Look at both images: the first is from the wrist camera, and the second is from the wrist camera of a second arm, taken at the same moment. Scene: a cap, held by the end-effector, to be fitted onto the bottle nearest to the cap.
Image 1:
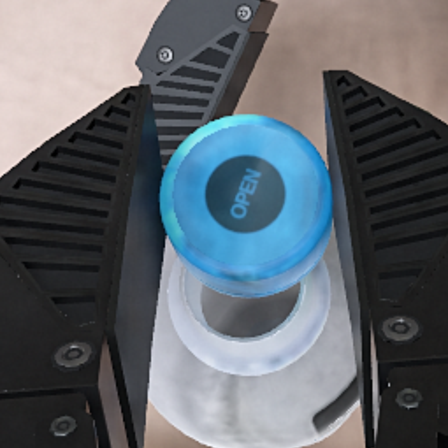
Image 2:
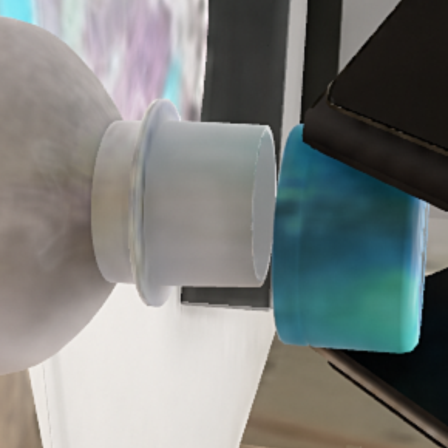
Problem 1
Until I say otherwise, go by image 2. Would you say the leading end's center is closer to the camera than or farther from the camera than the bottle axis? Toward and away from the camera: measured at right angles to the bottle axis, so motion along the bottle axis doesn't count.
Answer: Closer

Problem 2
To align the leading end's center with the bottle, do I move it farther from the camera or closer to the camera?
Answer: Farther

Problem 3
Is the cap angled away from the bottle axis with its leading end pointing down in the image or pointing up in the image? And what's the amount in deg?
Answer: 0 degrees

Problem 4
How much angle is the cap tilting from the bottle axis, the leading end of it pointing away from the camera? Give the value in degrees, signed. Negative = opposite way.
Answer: 1

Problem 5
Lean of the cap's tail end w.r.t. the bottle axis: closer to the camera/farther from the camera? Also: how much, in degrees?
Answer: 1 degree closer
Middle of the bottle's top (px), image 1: [244, 281]
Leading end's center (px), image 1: [250, 216]
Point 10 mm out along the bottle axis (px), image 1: [240, 273]
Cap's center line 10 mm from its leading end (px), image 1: [247, 203]
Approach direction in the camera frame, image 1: [0.01, 0.24, 0.97]
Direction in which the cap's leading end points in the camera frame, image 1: [0.01, 0.27, 0.96]
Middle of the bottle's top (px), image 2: [264, 206]
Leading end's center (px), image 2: [290, 234]
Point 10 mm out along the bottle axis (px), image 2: [334, 208]
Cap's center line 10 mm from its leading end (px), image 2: [367, 238]
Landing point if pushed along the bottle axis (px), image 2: [251, 232]
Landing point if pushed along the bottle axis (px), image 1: [252, 222]
